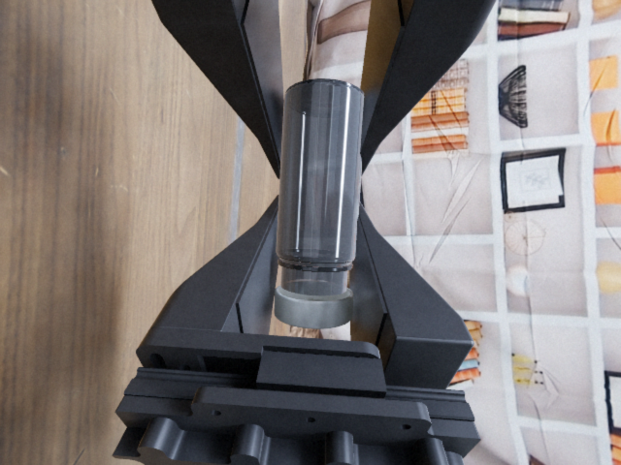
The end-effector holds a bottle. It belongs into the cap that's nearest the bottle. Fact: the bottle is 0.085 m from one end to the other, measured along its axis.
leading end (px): (313, 286)
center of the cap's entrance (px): (314, 290)
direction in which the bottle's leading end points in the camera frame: [-0.06, 1.00, 0.05]
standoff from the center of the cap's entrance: 1 mm
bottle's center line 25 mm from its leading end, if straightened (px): (315, 232)
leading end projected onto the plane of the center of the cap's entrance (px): (313, 288)
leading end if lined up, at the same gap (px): (314, 287)
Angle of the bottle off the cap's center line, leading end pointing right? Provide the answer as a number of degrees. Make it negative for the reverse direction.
-1
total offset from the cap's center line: 2 mm
